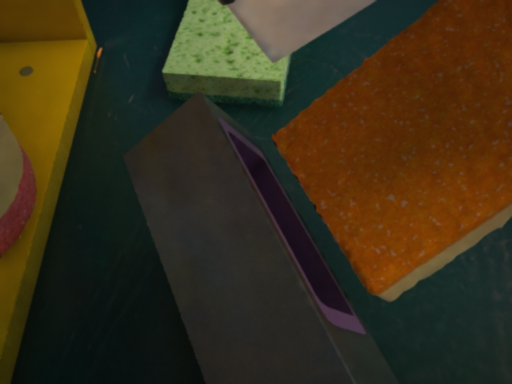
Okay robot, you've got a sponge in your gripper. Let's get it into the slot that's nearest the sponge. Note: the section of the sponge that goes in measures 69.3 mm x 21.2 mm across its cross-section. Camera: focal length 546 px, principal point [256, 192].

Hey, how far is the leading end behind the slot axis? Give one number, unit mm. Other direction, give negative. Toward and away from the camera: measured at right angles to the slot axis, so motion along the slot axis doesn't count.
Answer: +2.2

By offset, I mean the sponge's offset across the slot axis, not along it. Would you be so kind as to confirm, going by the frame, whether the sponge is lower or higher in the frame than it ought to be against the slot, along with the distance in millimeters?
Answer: Lower, 7.2 mm

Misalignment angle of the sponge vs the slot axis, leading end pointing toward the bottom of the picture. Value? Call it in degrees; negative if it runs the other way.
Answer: 0

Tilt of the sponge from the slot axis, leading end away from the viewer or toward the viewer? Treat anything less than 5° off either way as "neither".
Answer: neither

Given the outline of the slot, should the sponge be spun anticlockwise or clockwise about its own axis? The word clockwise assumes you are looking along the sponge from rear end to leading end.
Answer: Clockwise

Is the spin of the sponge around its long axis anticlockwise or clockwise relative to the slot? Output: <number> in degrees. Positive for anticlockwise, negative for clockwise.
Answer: +2
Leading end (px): [324, 216]
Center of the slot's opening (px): [287, 218]
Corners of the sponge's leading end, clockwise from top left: [268, 136], [293, 158], [387, 306], [366, 294]
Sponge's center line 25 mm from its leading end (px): [385, 172]
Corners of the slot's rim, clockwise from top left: [225, 128], [263, 158], [355, 318], [320, 303]
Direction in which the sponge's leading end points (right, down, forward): [-0.77, 0.60, 0.23]
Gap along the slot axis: 10.3 mm
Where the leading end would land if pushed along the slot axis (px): [300, 234]
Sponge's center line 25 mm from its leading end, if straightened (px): [385, 172]
